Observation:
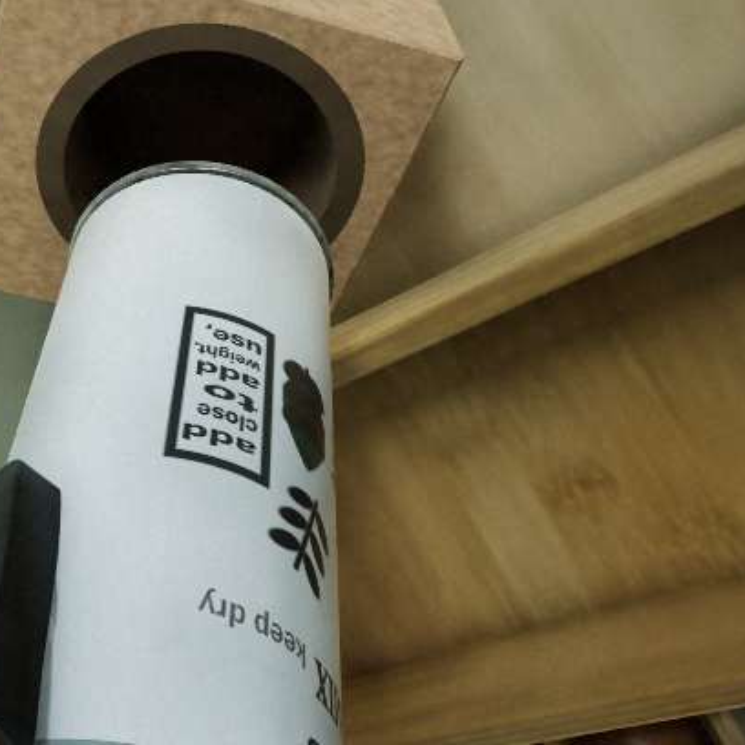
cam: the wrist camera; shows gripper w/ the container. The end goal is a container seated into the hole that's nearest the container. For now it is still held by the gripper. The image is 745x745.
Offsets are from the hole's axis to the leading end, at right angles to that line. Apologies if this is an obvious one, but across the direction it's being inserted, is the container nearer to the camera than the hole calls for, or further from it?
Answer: further
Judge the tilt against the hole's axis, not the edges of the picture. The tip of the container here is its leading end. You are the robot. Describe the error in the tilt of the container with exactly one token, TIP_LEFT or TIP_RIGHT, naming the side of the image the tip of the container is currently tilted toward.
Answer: TIP_RIGHT
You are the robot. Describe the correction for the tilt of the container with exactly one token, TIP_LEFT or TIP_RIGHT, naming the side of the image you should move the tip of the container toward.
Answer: TIP_LEFT
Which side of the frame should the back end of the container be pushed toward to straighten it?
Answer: Right
